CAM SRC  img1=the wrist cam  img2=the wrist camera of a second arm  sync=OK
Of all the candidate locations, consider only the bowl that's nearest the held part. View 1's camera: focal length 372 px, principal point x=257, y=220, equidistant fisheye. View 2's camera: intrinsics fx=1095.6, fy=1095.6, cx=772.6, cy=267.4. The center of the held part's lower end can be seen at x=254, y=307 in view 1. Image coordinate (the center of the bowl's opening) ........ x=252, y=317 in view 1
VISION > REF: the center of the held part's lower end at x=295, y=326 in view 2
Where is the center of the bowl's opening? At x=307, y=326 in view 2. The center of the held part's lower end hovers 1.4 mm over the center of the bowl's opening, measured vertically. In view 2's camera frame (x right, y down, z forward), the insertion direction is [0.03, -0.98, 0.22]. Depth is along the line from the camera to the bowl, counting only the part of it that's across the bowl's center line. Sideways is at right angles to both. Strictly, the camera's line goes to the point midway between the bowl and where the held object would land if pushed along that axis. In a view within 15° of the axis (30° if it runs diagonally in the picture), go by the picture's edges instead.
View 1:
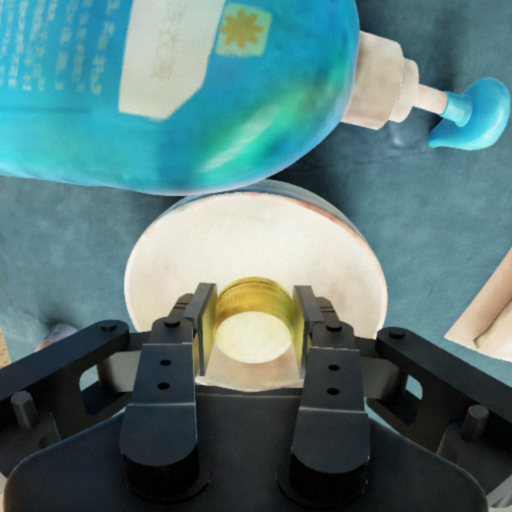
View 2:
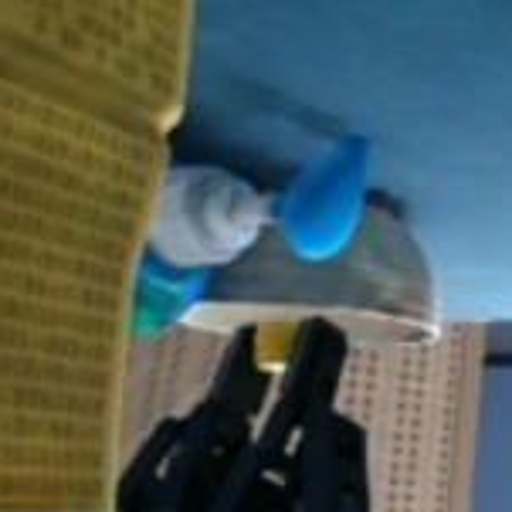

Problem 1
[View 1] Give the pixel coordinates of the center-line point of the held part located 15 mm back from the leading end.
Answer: x=253, y=332

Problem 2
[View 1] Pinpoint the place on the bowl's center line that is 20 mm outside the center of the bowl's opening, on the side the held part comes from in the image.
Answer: x=247, y=351

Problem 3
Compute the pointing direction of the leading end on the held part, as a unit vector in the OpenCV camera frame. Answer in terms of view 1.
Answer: [0.01, -0.46, 0.89]

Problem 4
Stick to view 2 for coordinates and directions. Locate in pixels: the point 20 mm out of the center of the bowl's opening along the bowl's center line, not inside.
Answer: x=301, y=370

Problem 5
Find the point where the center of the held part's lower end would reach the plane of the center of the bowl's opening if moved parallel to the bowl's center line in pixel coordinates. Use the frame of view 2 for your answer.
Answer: x=296, y=323

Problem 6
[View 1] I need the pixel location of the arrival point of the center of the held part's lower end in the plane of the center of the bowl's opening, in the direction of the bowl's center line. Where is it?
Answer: x=254, y=304

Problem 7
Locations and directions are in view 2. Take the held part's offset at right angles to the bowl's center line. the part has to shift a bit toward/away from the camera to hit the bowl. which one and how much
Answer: away, 6 mm

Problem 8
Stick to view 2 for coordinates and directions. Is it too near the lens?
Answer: Yes

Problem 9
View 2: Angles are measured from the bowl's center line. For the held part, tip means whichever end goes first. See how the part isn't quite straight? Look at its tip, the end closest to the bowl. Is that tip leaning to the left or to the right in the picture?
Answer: Left

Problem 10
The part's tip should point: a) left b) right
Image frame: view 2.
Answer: b

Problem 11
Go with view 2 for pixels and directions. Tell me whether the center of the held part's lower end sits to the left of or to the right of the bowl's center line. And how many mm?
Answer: Left, 5 mm
